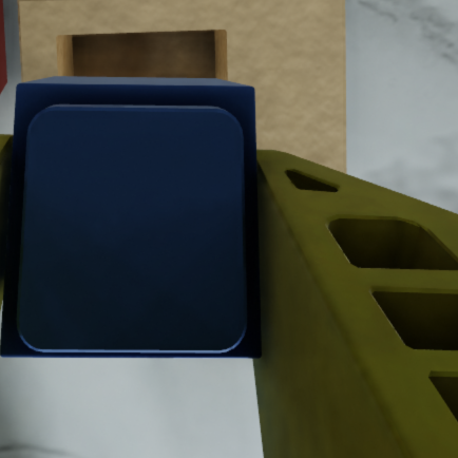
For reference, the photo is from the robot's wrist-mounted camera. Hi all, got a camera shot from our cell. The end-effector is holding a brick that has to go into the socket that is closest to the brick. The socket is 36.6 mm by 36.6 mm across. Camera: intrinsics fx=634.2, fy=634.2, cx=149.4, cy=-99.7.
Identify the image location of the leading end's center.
[133, 166]
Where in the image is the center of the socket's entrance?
[144, 114]
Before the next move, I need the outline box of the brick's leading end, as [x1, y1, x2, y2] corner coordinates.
[43, 76, 220, 261]
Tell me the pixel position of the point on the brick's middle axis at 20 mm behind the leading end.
[133, 187]
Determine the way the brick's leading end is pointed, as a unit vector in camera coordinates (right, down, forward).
[-0.02, 0.24, 0.97]
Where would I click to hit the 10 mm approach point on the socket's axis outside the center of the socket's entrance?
[143, 135]
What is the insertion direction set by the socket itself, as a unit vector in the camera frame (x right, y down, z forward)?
[0.00, -0.09, 1.00]
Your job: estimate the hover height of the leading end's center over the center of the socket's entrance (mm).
21
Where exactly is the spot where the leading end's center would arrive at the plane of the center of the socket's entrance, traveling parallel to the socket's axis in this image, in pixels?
[135, 117]
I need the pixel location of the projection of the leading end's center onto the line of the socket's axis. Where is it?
[143, 162]
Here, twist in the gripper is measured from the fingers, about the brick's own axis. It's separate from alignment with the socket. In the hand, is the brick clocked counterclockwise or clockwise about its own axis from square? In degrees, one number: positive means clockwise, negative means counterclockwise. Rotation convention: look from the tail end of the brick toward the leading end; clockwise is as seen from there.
-1
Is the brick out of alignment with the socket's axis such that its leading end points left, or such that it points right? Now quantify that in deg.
1 degree left
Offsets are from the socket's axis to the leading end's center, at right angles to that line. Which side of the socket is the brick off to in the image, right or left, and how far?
Left, 2 mm
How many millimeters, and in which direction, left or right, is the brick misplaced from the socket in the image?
2 mm, left
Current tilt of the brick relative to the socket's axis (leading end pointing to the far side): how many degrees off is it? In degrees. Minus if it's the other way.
19
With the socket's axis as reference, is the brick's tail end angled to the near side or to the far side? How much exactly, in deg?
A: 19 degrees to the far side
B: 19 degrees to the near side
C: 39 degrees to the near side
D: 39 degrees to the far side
B
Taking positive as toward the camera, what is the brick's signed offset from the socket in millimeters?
-1 mm
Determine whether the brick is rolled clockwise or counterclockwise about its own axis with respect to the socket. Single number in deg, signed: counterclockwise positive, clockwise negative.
-3
